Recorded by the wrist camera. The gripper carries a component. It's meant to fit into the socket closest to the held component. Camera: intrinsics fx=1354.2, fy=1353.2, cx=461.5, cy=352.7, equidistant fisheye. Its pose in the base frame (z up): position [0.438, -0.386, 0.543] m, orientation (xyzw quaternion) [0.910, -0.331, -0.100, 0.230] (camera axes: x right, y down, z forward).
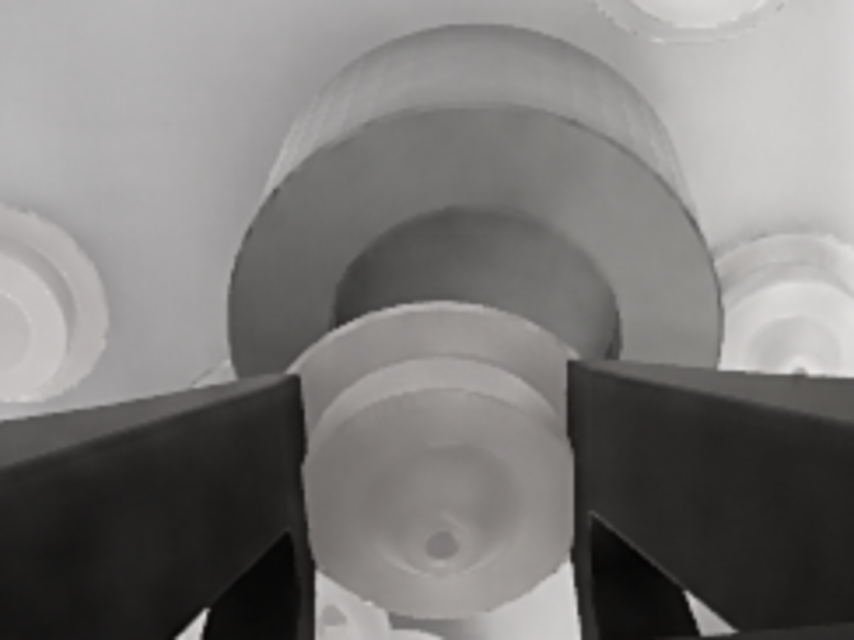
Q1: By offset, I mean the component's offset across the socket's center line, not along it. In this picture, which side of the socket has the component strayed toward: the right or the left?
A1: It has strayed toward the left.
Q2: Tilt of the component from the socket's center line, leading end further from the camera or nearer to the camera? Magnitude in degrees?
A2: 0.6° further
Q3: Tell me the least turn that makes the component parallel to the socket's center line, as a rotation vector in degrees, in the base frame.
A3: [-2, -3, 0]
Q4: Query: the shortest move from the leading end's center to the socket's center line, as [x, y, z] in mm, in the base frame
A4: [-2.3, -6.0, 0.0]
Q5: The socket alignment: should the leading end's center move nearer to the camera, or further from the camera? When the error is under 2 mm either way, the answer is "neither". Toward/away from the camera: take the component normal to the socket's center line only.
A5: further
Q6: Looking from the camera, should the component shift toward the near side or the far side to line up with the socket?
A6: Far side
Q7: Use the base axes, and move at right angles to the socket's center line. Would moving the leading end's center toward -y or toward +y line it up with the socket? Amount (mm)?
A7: 6.0 mm -y
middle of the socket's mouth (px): (474, 342)
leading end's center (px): (438, 457)
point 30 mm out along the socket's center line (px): (466, 519)
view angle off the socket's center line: 28.5°
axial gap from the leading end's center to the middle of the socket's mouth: 30.1 mm
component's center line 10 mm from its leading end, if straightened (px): (432, 533)
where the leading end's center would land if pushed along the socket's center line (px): (452, 287)
